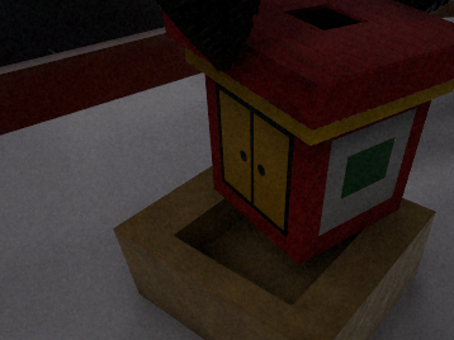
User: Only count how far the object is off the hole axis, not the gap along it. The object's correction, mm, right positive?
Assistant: -11.7 mm

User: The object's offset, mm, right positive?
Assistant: 11.7 mm

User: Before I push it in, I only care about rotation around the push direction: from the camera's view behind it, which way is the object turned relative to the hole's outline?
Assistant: Clockwise

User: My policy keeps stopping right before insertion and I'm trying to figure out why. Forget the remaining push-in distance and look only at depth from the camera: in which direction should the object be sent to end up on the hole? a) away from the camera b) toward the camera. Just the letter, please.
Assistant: b

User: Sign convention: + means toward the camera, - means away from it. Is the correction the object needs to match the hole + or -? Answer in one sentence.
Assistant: The correction is +.

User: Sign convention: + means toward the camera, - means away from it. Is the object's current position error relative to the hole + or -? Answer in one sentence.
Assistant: The error is -.

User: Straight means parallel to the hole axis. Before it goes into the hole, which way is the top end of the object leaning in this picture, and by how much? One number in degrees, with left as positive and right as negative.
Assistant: -3.3°

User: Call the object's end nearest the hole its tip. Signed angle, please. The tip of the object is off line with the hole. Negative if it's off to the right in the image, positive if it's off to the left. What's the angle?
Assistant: 3.3°
